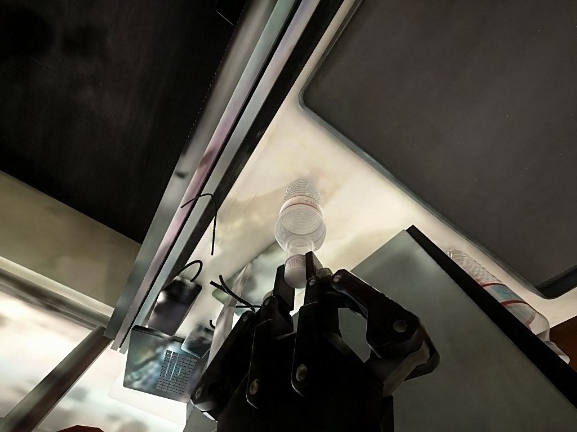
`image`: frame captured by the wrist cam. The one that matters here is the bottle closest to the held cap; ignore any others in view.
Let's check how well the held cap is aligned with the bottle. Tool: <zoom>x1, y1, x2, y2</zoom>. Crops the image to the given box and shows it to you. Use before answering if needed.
<zoom>250, 210, 350, 310</zoom>
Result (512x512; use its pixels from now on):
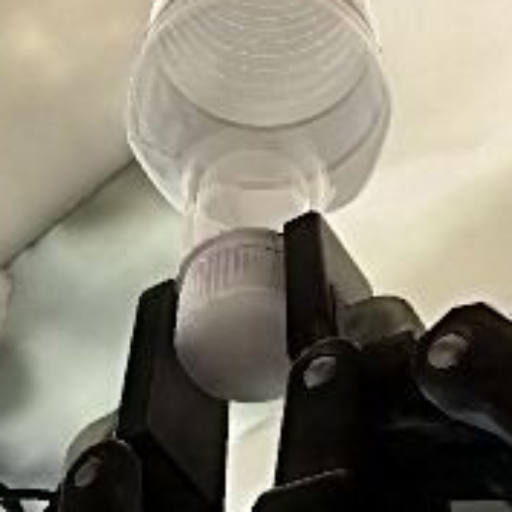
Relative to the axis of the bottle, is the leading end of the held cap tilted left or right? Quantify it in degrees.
1.4° left
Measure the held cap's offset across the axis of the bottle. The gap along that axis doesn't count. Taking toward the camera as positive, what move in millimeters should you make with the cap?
3.7 mm
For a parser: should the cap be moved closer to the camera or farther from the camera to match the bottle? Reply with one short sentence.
It should be moved closer to the camera.
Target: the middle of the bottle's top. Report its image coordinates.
(251, 235)
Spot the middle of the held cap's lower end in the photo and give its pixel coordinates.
(250, 286)
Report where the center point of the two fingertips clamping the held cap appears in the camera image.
(254, 285)
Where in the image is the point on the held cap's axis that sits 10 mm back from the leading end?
(250, 324)
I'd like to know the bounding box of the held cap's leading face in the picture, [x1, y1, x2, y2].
[175, 225, 326, 344]
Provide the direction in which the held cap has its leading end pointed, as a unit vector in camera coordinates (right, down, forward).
[0.05, -0.43, 0.90]
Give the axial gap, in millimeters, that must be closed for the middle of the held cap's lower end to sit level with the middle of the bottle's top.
10.4 mm
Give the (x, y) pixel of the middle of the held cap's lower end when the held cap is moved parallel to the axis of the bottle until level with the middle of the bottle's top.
(252, 251)
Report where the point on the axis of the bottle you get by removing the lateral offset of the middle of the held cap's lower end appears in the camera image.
(249, 270)
